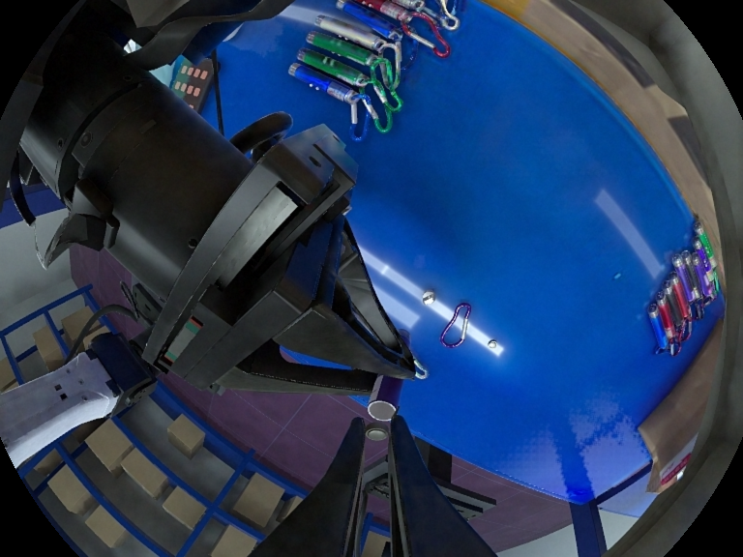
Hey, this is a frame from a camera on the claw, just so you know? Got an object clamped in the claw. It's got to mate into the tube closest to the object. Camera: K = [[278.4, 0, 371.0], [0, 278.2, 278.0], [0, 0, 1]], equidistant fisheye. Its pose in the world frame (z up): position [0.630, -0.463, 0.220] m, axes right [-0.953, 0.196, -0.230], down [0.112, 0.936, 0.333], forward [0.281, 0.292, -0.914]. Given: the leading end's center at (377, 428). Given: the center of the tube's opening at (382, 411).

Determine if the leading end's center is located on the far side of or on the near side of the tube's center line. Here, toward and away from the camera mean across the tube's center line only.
near side

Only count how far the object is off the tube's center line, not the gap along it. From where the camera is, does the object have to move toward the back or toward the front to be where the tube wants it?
back

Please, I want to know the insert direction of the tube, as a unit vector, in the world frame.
[0.00, 0.00, -1.00]

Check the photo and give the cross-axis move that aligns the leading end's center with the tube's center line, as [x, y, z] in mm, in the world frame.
[0.8, 2.1, 0.0]

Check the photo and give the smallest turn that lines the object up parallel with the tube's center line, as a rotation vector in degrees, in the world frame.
[5, 10, 0]

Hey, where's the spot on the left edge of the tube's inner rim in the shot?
(369, 407)

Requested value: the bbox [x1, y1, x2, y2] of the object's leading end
[365, 421, 388, 434]

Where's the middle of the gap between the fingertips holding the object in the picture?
(377, 426)

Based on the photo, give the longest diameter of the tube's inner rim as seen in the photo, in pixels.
26

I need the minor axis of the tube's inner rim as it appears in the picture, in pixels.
17

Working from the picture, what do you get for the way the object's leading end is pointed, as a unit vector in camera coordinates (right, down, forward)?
[0.04, -0.38, 0.92]

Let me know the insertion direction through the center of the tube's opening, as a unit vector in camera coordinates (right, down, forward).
[0.23, -0.33, 0.91]

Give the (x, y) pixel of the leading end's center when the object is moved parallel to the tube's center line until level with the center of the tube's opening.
(383, 407)

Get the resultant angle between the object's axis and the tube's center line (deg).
11
